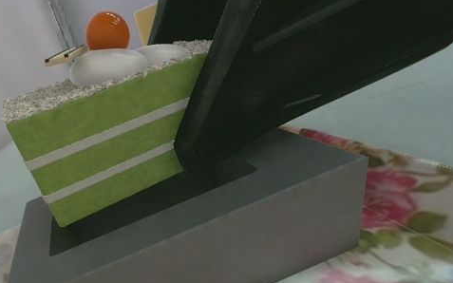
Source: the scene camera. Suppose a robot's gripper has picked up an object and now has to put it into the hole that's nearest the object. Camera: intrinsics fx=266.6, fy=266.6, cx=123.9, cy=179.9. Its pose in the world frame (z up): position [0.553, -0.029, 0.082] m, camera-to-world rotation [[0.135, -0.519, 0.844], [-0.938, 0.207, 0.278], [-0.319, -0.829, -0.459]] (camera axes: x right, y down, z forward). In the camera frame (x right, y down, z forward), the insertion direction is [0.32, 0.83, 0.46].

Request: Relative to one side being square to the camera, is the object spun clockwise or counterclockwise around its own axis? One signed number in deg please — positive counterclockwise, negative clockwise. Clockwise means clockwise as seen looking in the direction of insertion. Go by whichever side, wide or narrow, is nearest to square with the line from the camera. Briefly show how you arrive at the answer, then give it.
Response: Across its leading end, its midline runs from (52, 204) to (212, 133)
Square to the camera, that would run from (51, 188) to (228, 143)
So it's rolled about 19° counterclockwise
Answer: 19
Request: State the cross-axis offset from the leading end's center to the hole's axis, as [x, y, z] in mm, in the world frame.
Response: [-5.3, 0.0, 0.0]
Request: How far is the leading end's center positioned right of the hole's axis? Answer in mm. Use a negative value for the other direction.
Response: 1.3
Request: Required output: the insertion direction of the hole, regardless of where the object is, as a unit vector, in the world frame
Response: [0.00, 0.00, -1.00]
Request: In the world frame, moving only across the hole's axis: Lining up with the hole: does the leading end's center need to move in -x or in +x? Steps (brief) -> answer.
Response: Move right ≈ -1.3 mm, along [0.25, -0.97, 0.00]
Move away from the camera ≈ -5.1 mm, along [0.97, 0.25, 0.00]
x: -1.3 × 0.25 + -5.1 × 0.97 = -5.3 mm
Answer: -x
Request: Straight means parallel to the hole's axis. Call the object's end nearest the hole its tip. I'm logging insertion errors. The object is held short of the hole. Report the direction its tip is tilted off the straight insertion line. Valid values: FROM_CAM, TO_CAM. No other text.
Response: FROM_CAM
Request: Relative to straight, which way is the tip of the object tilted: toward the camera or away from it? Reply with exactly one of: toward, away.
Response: away
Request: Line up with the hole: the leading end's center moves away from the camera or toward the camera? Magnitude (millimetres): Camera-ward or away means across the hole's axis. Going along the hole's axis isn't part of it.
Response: Toward, 5.1 mm
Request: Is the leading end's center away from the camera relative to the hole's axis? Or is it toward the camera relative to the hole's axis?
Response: Away
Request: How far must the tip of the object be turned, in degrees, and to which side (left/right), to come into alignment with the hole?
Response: 4 degrees, right
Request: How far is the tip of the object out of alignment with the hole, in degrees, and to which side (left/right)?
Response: 4 degrees, left
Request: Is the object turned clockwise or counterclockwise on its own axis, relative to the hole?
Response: Counterclockwise
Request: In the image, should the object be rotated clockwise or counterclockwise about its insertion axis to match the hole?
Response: clockwise
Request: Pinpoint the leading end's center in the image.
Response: (138, 166)
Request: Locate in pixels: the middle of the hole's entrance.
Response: (142, 188)
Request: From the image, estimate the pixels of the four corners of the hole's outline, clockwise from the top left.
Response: (52, 203), (208, 139), (260, 169), (49, 257)
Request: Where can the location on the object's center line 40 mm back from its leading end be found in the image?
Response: (106, 39)
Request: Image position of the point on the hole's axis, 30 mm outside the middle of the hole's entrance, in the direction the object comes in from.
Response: (112, 103)
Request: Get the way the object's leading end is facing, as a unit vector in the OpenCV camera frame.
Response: [0.24, 0.82, 0.52]
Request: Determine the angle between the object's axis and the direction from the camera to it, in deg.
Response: 61°
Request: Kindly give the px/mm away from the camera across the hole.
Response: 1.5
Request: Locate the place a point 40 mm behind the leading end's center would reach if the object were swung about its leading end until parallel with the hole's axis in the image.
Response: (95, 42)
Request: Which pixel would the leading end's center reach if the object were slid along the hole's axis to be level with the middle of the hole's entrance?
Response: (143, 180)
